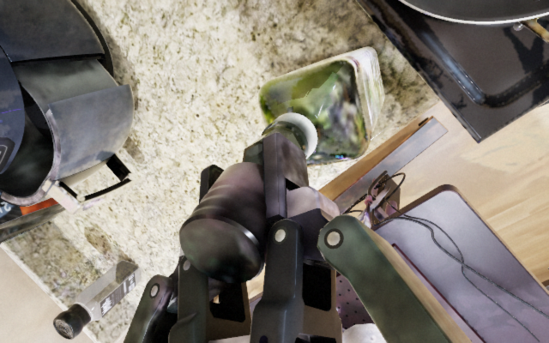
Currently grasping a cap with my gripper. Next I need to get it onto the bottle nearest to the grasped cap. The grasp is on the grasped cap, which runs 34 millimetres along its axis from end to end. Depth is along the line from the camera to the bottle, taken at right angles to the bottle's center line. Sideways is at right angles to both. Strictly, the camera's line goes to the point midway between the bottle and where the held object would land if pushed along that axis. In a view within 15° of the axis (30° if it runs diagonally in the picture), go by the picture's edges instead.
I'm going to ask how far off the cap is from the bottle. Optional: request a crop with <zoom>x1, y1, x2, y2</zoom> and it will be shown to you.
<zoom>200, 80, 370, 250</zoom>
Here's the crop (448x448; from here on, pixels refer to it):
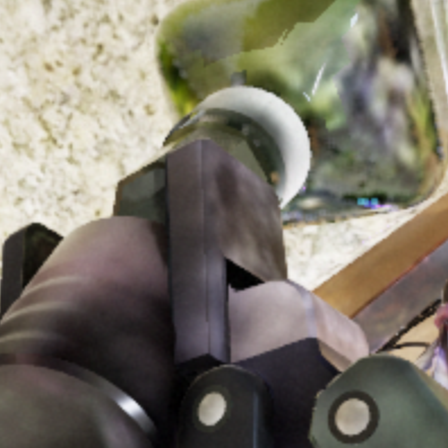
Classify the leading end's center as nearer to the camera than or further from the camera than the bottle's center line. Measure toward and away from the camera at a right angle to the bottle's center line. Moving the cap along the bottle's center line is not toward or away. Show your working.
Leading end at x=139, y=300, bottle at x=168, y=222
Gap along the axis ≈ 33.8 mm
Pushed straight on, it lands at x=211, y=224
Its miss has a component of 28.6 px nearer to the camera
Scale that way ≈ 4.46 px/mm
Offset = 28.6 / 4.46 = 6.4 mm
=> nearer
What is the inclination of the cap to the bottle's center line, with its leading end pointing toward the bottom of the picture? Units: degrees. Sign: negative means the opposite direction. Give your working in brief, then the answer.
Leading end at x=139, y=300
30 mm back along its center line: x=65, y=431
If it were straight, that would be at x=45, y=400
The difference has a component of 36.6 px toward the bottom of the picture
At about 7.72 px/mm, that's 36.6 / 7.72 = 4.7 mm
Its rear end leans asin(4.7 / 30) = 9° that way, so its leading end points toward the top of the picture
=> -9
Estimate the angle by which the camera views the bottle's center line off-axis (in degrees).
31
